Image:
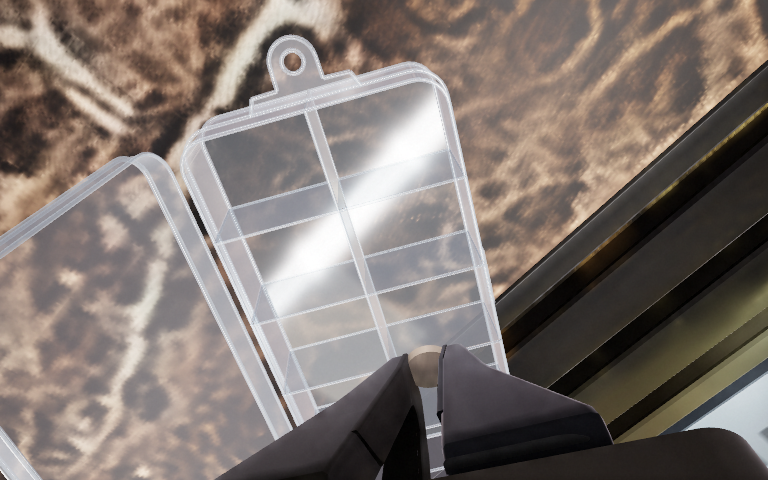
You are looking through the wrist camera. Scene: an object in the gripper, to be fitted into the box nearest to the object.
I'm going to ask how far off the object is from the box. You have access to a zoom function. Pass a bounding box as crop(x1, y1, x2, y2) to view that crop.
crop(200, 190, 490, 480)
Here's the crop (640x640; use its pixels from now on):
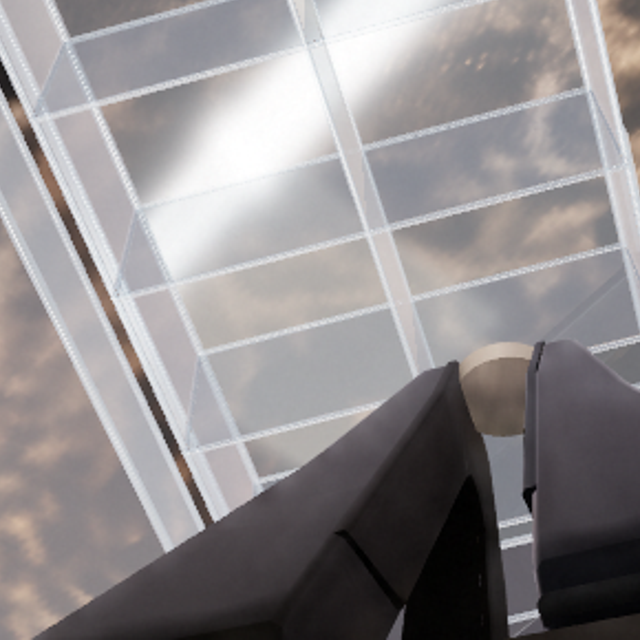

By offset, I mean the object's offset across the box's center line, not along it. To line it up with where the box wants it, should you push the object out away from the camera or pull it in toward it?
Pull in

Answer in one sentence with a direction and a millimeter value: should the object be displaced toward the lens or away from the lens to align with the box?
It should be displaced 4.8 mm toward the lens.

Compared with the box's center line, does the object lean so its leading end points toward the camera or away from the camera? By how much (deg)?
toward, 2.4 degrees

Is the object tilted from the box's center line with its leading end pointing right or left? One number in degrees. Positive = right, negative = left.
2.5

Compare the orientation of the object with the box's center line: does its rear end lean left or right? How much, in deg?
left, 2.5 degrees

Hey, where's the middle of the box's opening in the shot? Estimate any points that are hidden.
(519, 284)

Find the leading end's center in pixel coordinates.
(503, 375)

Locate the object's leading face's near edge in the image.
(494, 336)

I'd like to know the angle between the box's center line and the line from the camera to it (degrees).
36.7 degrees

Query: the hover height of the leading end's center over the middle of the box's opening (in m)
0.0099 m

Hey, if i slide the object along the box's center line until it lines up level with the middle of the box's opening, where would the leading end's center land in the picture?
(492, 322)
